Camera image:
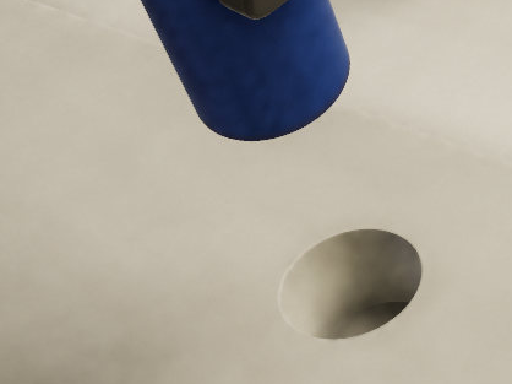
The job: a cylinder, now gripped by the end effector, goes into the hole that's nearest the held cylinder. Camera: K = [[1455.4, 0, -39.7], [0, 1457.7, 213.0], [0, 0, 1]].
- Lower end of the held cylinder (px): [271, 81]
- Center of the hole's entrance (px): [348, 282]
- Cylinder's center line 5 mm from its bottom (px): [257, 49]
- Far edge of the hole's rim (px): [327, 237]
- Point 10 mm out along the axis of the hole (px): [321, 224]
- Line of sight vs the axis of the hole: 46°
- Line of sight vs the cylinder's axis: 45°
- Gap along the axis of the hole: 33.2 mm
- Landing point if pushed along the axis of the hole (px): [368, 290]
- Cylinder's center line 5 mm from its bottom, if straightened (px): [254, 45]
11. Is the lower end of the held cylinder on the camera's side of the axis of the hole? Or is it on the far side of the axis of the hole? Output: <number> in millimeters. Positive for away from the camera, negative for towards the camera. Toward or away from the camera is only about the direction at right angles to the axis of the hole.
-2.6
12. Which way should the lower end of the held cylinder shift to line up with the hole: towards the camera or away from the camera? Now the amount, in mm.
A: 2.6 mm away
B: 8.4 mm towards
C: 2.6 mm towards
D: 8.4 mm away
A
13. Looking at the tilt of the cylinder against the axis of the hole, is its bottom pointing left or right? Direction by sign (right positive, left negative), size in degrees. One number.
-1
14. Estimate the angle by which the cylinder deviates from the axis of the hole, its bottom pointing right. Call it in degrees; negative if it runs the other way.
-1
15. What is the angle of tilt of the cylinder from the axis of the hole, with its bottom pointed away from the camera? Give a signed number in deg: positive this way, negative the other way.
9
